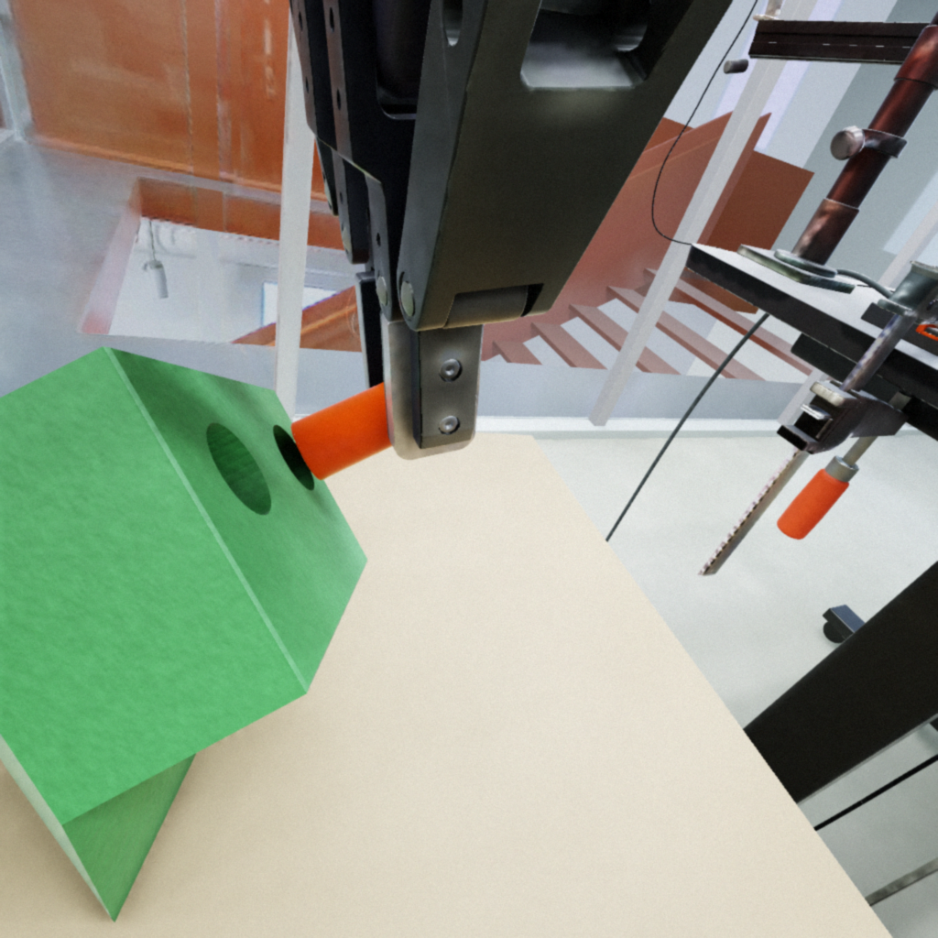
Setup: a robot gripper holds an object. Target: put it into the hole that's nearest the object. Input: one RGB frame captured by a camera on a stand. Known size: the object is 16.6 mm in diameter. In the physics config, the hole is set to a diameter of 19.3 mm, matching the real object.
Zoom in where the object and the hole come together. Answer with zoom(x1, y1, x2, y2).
zoom(270, 400, 440, 570)
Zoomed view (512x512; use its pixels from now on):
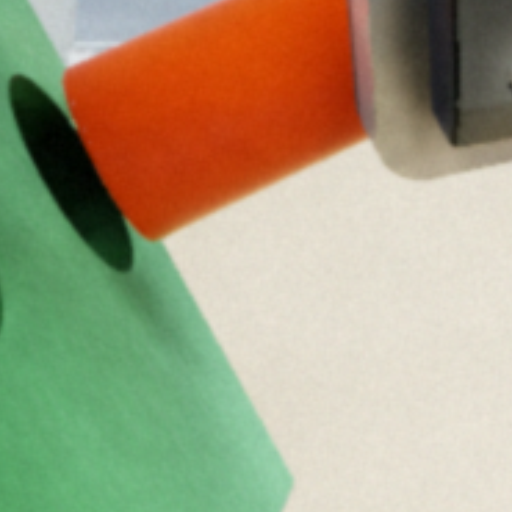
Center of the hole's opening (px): (73, 174)
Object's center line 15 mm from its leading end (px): (266, 83)
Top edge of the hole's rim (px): (15, 74)
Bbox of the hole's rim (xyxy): [8, 74, 133, 272]
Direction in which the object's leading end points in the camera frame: [-0.90, 0.43, -0.10]
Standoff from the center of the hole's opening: 3.2 mm
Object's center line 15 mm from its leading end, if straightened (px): (262, 77)
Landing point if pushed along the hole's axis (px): (74, 174)
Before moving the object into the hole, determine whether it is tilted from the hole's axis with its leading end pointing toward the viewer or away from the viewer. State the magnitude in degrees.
3° toward
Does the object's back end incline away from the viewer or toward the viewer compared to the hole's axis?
Away
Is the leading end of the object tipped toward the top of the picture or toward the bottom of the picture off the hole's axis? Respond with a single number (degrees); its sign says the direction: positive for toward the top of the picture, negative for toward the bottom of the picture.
2
